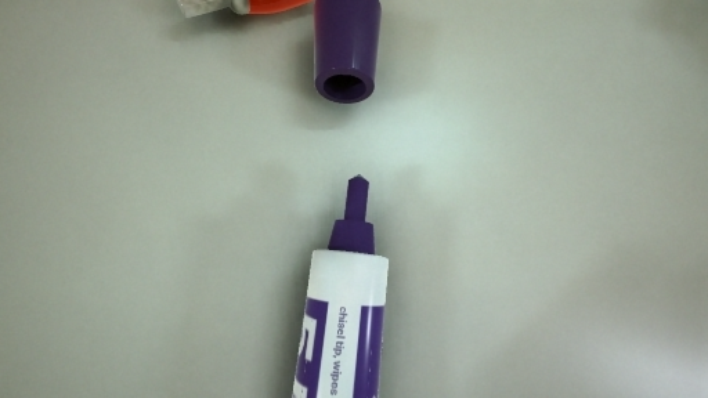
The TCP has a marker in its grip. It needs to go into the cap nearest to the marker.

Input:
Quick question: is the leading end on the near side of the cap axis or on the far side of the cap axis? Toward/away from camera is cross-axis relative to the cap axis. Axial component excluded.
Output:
near side

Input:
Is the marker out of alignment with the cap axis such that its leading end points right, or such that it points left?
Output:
right

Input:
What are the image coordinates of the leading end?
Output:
(359, 173)

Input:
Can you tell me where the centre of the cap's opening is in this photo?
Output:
(344, 88)

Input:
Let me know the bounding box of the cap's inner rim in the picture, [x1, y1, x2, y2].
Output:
[323, 74, 366, 100]

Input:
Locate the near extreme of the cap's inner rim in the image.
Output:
(344, 74)

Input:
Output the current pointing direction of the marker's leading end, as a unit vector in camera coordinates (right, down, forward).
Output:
[0.11, -0.97, 0.24]

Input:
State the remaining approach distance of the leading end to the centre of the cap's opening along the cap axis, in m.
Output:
0.024 m

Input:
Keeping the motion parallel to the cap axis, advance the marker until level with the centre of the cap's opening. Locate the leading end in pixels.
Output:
(362, 86)

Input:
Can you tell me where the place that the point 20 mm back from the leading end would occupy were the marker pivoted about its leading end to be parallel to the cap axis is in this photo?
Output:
(357, 259)

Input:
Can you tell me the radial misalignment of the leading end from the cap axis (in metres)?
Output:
0.005
